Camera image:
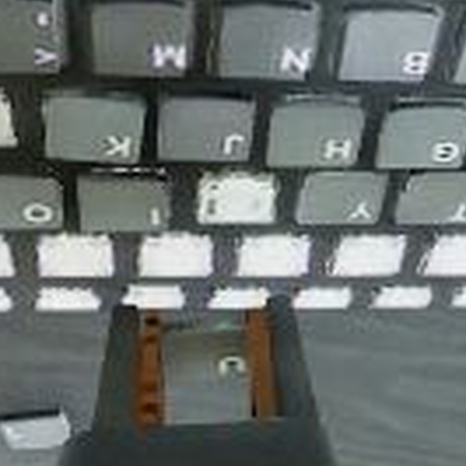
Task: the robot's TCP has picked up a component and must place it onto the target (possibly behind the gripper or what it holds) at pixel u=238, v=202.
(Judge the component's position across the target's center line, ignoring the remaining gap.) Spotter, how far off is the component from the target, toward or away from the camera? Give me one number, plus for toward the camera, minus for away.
+5 mm
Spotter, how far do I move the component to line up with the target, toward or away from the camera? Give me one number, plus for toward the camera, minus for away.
-5 mm
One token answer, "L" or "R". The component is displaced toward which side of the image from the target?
L
